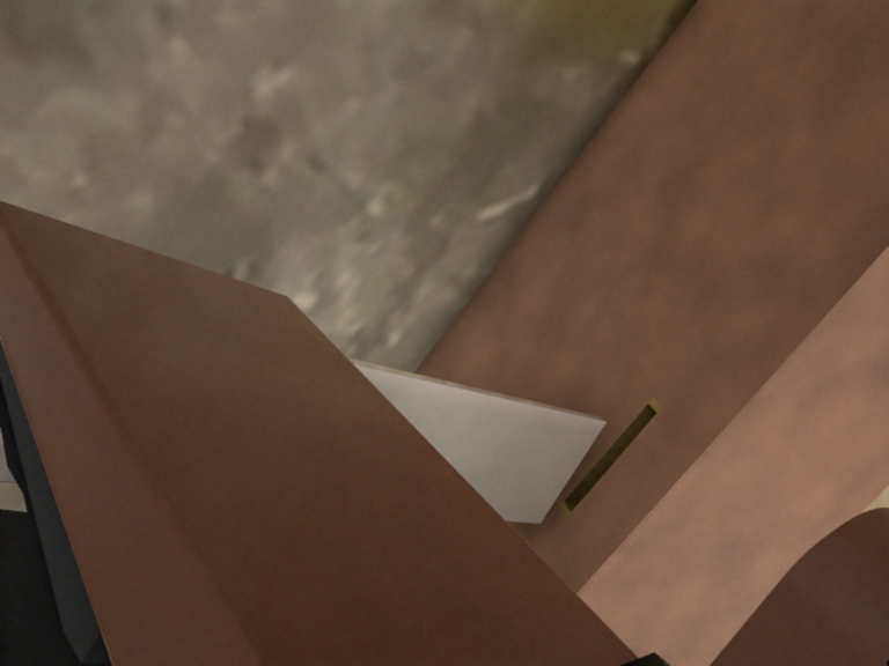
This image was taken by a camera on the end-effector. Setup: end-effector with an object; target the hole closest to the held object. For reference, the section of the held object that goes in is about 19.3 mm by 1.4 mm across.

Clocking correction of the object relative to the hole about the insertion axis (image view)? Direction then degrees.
CW 6 deg
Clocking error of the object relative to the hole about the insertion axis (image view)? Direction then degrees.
CCW 6 deg
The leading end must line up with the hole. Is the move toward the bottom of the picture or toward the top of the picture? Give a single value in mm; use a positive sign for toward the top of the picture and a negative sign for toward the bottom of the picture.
4
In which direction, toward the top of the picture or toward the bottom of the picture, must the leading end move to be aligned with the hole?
up
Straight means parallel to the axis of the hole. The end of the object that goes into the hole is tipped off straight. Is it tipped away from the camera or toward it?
away
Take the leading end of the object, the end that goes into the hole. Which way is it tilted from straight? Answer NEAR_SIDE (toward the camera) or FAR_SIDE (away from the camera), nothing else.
FAR_SIDE
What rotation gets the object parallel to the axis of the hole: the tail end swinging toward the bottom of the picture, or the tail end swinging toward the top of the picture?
up
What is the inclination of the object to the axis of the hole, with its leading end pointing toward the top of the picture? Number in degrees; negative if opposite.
7
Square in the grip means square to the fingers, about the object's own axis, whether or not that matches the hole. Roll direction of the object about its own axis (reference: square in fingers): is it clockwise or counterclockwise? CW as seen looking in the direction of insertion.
counterclockwise
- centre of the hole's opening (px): (609, 458)
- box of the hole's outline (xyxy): [563, 403, 656, 512]
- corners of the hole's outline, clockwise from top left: (648, 403), (656, 413), (570, 512), (563, 501)
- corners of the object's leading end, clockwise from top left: (601, 417), (608, 423), (541, 523), (535, 517)
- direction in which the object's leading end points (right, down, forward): [0.65, 0.21, 0.73]
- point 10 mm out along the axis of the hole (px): (565, 438)
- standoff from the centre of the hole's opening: 7 mm
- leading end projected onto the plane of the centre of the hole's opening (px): (602, 484)
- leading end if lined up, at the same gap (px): (578, 444)
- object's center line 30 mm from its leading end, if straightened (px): (416, 404)
